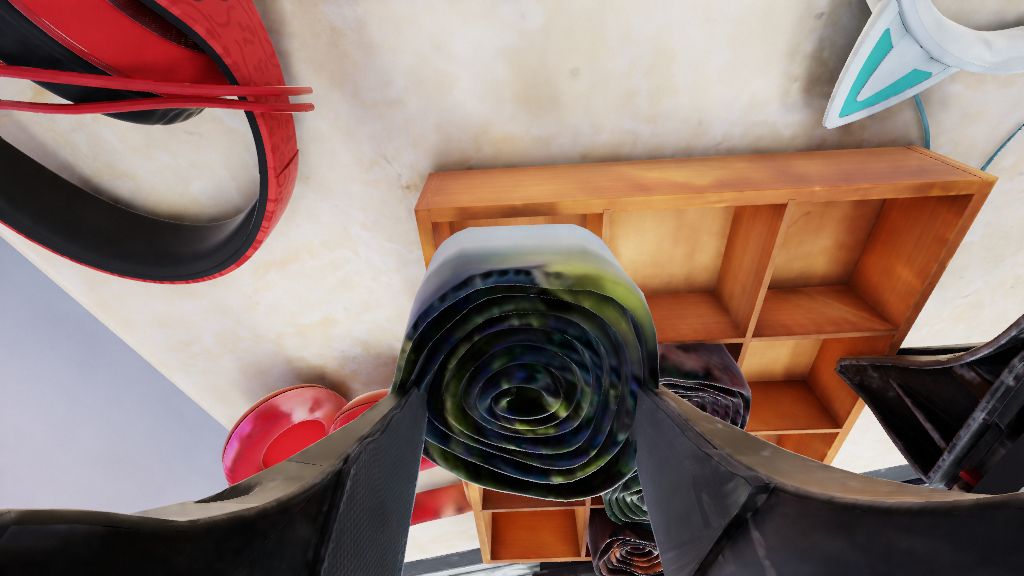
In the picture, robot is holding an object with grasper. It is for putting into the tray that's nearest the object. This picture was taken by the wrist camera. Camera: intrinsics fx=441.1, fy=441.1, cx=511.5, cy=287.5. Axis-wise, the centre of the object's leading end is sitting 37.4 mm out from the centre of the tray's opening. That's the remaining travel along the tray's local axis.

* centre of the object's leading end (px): (522,313)
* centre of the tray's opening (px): (520,289)
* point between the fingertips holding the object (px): (525,375)
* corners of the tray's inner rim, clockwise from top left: (430,222), (604,212), (595,344), (453,351)
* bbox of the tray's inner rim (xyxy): [430, 212, 604, 351]
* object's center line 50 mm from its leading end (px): (523,381)
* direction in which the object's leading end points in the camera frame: [0.02, -0.39, 0.92]
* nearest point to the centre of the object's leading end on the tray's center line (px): (522,336)
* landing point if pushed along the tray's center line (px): (520,267)
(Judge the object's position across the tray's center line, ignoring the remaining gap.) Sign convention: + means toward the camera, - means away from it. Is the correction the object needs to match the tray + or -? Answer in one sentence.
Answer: The correction is -.
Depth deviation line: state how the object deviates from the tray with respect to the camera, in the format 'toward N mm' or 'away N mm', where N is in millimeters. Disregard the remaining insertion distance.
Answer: toward 13 mm
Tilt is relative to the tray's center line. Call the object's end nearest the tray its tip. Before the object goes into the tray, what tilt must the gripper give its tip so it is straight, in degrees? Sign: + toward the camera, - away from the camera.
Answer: +11°
